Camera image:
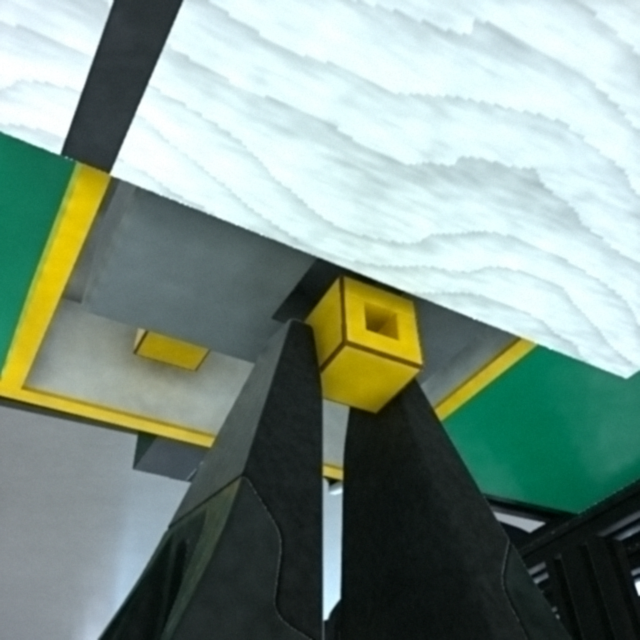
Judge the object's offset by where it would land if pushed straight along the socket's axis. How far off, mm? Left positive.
-3 mm
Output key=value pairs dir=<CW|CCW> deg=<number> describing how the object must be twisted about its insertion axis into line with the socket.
dir=CW deg=2
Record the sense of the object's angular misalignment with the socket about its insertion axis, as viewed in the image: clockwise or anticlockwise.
anticlockwise
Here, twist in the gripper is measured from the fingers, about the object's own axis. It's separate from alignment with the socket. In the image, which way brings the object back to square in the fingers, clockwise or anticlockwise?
clockwise
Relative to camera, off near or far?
Near
